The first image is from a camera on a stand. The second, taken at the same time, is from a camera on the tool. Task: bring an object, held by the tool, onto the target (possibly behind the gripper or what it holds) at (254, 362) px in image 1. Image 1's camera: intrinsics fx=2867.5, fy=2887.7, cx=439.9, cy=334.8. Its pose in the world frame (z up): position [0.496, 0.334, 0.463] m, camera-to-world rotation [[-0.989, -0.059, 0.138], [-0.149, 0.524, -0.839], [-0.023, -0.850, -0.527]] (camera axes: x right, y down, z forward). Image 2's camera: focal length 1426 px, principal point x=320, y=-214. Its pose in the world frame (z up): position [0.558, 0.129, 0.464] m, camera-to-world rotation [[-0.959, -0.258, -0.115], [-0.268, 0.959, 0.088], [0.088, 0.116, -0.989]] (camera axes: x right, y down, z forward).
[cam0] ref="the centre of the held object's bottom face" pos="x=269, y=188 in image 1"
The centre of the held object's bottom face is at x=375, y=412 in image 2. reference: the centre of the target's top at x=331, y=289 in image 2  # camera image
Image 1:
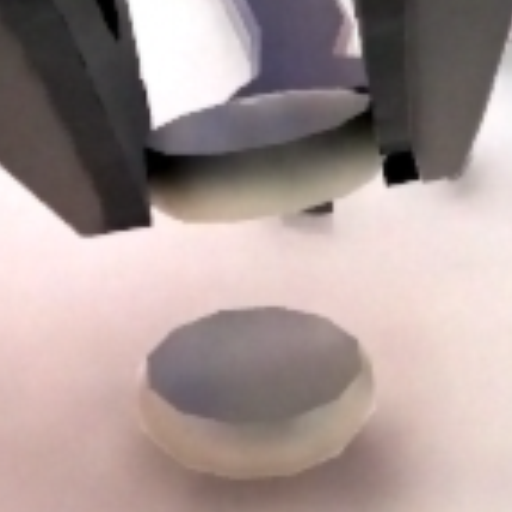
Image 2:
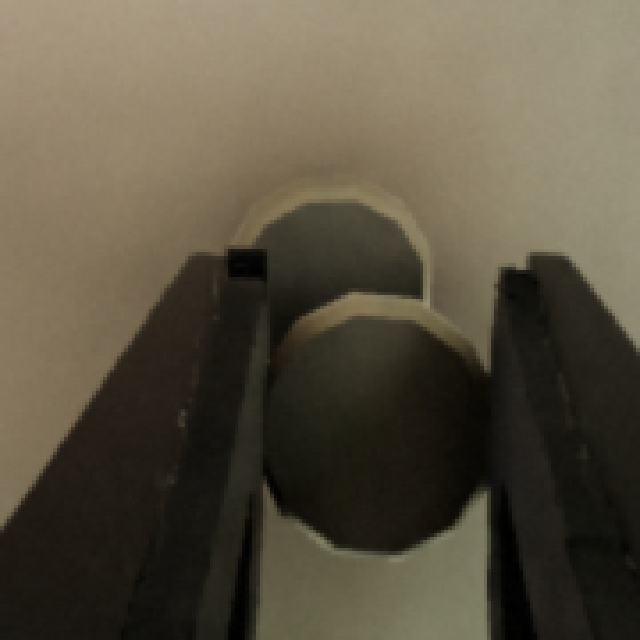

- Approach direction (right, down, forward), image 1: [0.02, 0.85, 0.53]
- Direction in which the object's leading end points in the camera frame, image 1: [0.16, 0.94, 0.30]
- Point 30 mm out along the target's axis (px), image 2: x=382, y=538
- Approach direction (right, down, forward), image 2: [-0.09, -0.12, 0.99]
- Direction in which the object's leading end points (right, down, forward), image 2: [0.03, 0.14, 0.99]
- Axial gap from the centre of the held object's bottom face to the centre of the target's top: 14.2 mm
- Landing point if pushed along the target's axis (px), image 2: x=352, y=311
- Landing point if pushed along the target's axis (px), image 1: x=281, y=375
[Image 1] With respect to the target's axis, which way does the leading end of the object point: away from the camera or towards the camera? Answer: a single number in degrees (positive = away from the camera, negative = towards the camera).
-14
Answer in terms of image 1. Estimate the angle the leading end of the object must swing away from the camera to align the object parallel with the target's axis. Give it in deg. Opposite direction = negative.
14
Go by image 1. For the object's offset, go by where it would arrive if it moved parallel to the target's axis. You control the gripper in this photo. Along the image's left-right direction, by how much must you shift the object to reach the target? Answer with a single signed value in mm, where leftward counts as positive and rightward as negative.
+1.7 mm
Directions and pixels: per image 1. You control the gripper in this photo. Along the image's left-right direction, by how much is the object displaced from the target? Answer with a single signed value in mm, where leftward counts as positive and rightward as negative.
-1.7 mm
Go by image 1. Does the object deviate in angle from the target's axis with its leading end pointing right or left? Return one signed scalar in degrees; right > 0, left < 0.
7
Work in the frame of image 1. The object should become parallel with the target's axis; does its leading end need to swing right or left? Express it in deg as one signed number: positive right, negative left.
-7
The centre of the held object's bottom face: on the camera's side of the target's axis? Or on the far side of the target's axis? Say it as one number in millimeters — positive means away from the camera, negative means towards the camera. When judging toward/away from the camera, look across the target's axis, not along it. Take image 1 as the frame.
-1.8
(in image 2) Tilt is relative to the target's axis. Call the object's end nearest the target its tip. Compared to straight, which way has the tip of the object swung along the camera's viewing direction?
Away from the camera
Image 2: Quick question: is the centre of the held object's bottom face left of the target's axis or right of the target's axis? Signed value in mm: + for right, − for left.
1.2
